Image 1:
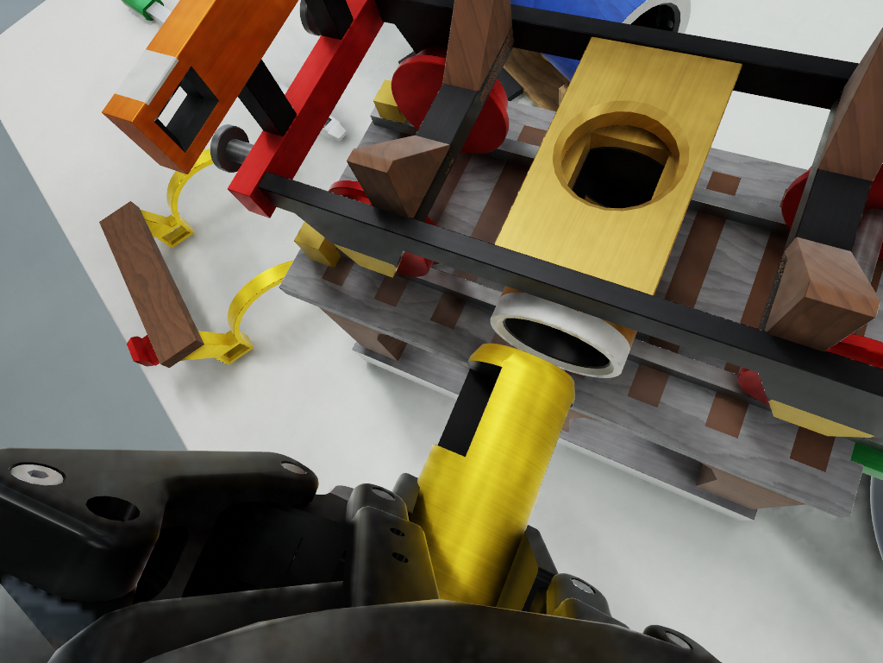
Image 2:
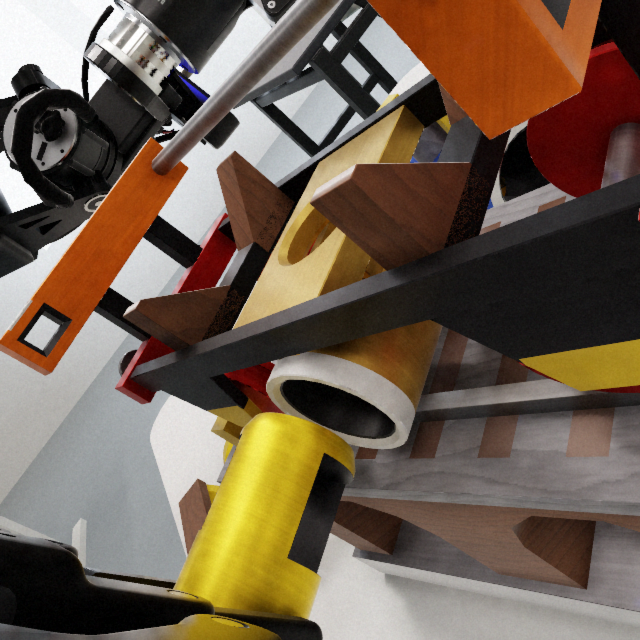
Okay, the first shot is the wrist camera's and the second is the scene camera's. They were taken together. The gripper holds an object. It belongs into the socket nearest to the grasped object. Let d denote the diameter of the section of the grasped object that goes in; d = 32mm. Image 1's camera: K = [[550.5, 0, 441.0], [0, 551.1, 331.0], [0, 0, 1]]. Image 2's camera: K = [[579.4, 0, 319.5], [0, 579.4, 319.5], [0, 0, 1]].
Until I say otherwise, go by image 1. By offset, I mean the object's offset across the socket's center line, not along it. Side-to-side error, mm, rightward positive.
-5.1 mm
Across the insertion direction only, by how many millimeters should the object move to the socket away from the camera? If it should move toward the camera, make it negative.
+3.0 mm
